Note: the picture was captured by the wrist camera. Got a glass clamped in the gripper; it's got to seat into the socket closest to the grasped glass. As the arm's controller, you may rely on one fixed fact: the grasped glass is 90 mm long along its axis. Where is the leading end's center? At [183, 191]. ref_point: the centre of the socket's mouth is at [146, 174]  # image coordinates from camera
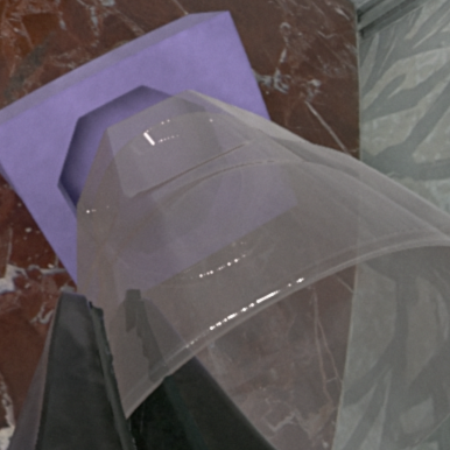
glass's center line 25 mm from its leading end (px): [210, 235]
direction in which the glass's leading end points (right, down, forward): [-0.23, -0.51, 0.83]
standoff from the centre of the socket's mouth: 55 mm
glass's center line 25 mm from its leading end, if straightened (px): [214, 221]
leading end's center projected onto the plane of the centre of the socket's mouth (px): [139, 150]
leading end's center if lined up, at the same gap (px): [190, 222]
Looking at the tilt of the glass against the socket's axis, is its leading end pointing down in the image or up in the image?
up
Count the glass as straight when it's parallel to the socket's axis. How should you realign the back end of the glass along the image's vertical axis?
Tilt it up
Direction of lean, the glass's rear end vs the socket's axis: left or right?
left
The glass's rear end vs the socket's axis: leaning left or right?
left
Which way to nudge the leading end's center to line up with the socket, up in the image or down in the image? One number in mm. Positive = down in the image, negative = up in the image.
11
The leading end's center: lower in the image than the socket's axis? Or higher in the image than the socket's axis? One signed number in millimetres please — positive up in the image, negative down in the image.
11
